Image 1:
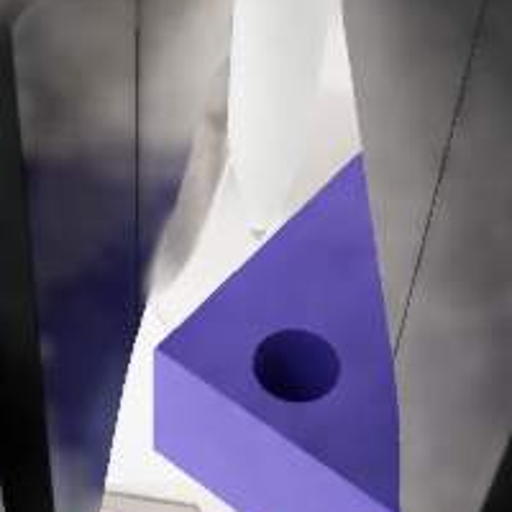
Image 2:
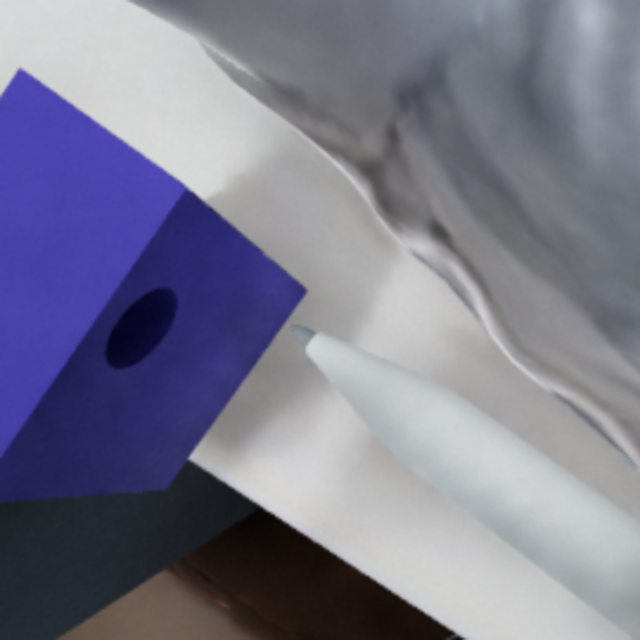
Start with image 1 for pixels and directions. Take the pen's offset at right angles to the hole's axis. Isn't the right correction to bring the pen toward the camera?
Yes

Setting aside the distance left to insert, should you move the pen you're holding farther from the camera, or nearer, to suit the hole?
Nearer

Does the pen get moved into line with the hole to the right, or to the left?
right
